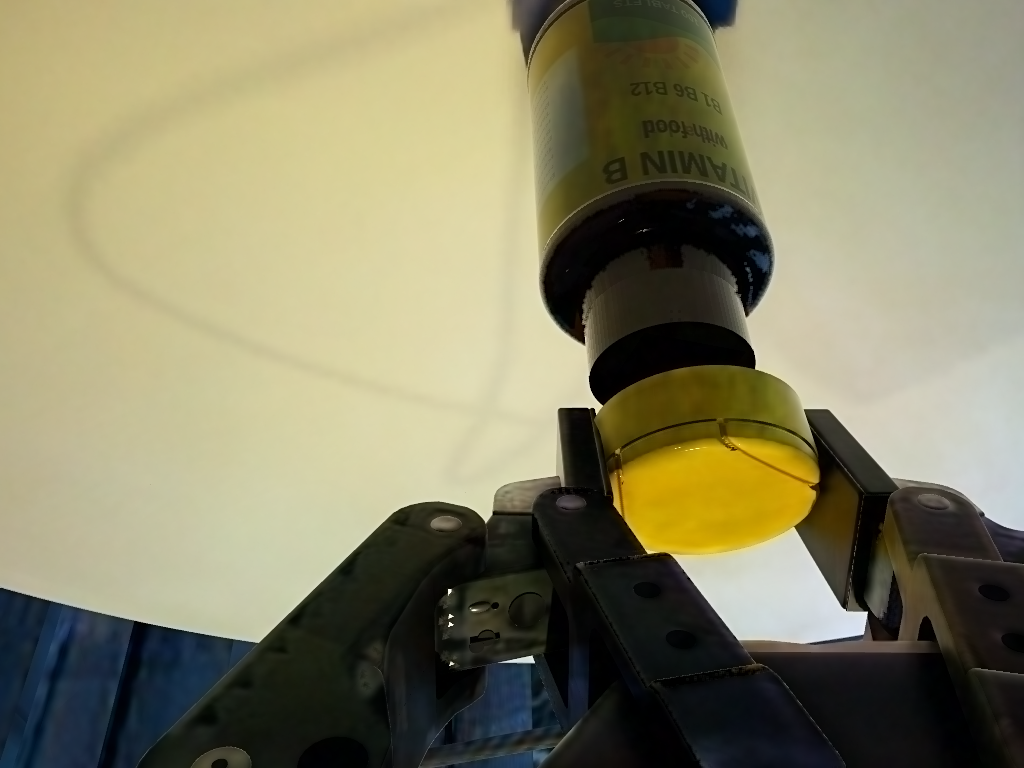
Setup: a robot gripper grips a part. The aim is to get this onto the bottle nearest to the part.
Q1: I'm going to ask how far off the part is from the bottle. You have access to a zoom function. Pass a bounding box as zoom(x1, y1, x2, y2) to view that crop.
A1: zoom(480, 280, 810, 610)
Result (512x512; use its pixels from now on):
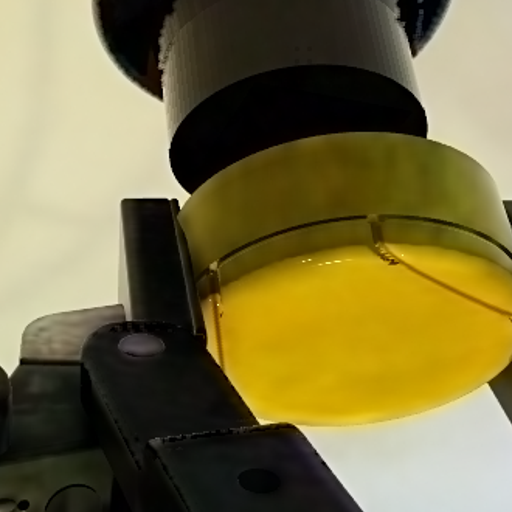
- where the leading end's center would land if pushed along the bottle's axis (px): [320, 153]
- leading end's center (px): [333, 231]
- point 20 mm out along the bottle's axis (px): [319, 284]
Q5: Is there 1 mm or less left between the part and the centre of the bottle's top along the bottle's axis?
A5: no
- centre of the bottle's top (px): [297, 147]
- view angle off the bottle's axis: 54.1 degrees
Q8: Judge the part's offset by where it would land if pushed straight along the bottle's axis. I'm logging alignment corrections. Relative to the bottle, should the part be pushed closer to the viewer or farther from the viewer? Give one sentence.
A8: It should be pushed closer to the viewer.
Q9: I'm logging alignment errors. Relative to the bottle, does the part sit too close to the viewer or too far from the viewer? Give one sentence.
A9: It sits too far from the viewer.
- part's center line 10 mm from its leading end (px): [345, 302]
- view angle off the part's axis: 57.3 degrees
